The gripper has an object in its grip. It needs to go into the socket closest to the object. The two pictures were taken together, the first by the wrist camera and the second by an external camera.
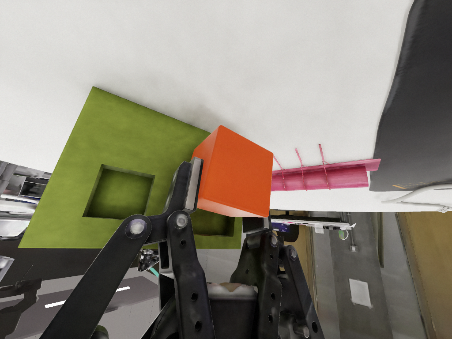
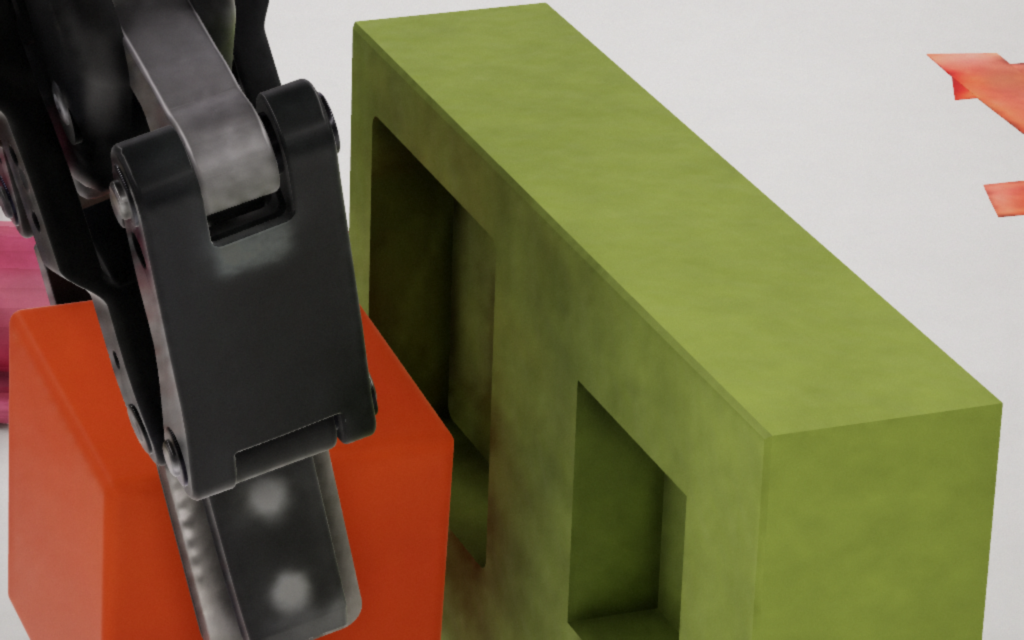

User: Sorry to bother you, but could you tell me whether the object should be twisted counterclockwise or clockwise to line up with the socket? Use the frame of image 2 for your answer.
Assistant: Counterclockwise

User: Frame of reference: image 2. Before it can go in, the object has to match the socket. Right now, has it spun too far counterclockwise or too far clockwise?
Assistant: clockwise

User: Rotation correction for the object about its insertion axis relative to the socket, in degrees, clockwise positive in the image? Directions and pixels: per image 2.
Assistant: -6

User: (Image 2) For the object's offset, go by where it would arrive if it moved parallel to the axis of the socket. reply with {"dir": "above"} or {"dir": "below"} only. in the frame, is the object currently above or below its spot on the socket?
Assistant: {"dir": "below"}

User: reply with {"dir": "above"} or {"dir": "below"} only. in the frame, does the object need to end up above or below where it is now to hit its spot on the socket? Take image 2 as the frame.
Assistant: {"dir": "above"}

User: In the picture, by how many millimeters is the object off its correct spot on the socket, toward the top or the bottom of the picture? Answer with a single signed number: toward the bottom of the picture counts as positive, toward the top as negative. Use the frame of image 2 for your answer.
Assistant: +21.7 mm
